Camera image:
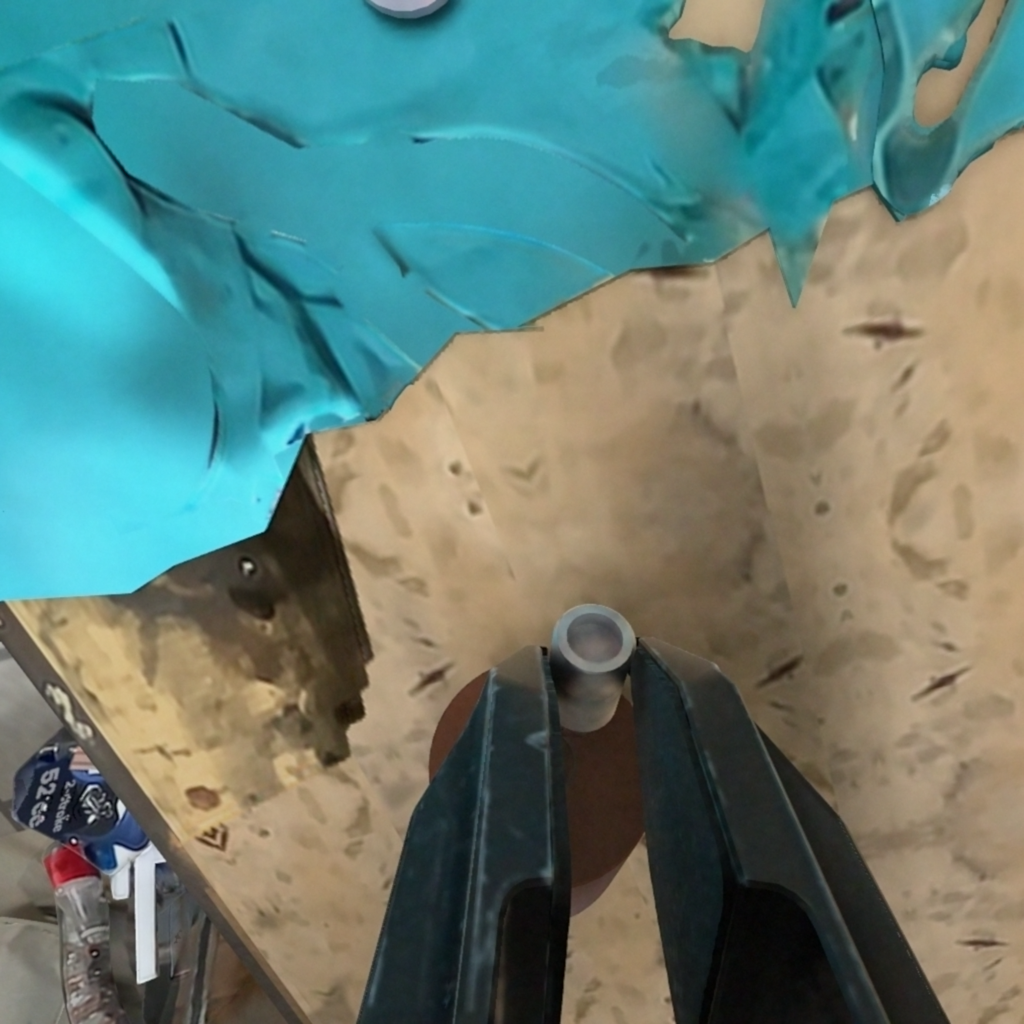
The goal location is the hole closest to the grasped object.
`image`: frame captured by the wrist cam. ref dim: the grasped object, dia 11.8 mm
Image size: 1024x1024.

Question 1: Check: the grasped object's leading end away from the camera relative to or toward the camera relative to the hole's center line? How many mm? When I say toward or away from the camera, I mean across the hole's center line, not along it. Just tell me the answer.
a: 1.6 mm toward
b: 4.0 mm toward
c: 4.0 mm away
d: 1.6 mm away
b
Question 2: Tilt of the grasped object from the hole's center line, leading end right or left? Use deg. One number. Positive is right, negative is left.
0.4
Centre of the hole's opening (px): (543, 760)
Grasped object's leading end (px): (571, 735)
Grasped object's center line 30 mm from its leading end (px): (590, 654)
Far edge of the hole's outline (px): (550, 730)
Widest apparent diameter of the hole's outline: 64 px
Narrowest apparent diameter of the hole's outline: 61 px
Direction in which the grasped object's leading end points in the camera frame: [-0.03, 0.66, 0.75]
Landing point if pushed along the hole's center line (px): (558, 784)
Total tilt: 0.8°
